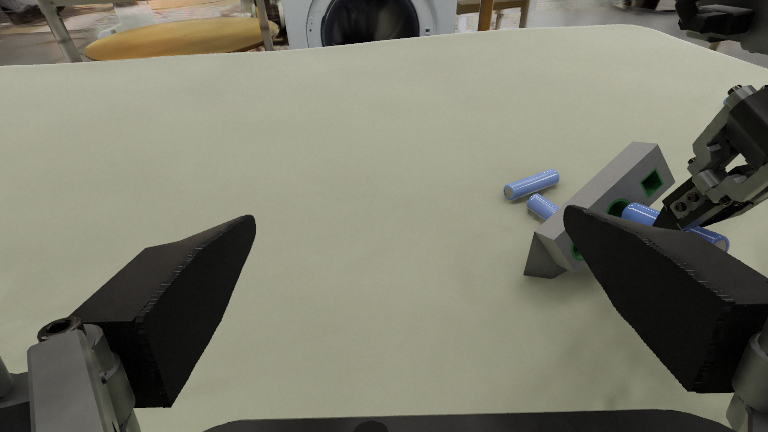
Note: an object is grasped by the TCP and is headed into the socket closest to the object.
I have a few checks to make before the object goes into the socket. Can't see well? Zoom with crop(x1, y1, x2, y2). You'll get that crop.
crop(570, 160, 670, 260)
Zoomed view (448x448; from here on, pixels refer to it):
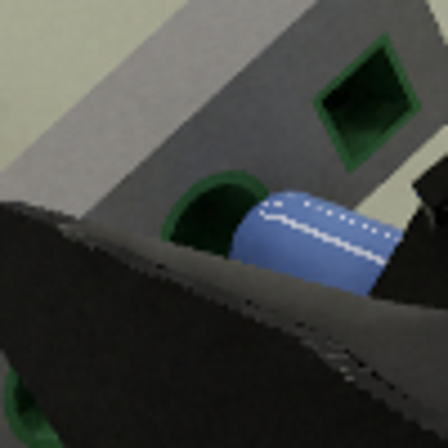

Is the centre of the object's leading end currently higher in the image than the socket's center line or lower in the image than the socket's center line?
higher

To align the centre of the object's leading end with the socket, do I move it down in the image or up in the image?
down

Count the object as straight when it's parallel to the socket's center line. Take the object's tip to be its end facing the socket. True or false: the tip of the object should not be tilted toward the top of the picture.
True

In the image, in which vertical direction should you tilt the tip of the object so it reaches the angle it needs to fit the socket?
Down

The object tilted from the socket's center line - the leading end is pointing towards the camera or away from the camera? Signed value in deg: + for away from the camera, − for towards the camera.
1

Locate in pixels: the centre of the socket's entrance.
[217, 242]

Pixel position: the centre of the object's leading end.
[272, 240]

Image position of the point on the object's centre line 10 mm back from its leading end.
[322, 261]

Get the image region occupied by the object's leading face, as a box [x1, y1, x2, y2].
[225, 188, 319, 291]

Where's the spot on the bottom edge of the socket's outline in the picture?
[195, 299]

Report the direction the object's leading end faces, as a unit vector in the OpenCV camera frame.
[-0.23, -0.34, 0.91]

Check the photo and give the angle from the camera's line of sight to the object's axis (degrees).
49

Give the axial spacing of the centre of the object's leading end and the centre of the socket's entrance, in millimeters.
6.8

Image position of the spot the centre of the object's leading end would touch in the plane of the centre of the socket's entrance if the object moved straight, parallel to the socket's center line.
[238, 231]

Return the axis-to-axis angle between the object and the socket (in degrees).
6
